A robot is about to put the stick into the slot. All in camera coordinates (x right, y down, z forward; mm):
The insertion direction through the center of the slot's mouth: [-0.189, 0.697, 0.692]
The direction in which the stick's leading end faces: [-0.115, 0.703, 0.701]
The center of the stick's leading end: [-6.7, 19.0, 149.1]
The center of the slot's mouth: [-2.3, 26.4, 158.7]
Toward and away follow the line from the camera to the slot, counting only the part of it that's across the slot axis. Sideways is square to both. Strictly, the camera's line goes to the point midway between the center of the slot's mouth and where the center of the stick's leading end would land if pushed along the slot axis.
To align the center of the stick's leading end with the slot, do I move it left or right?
right
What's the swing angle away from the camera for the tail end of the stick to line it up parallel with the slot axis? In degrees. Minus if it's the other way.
1.0
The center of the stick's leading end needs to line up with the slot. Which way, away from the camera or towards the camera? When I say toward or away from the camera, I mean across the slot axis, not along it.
away
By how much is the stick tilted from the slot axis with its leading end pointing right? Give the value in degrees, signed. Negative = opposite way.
4.2
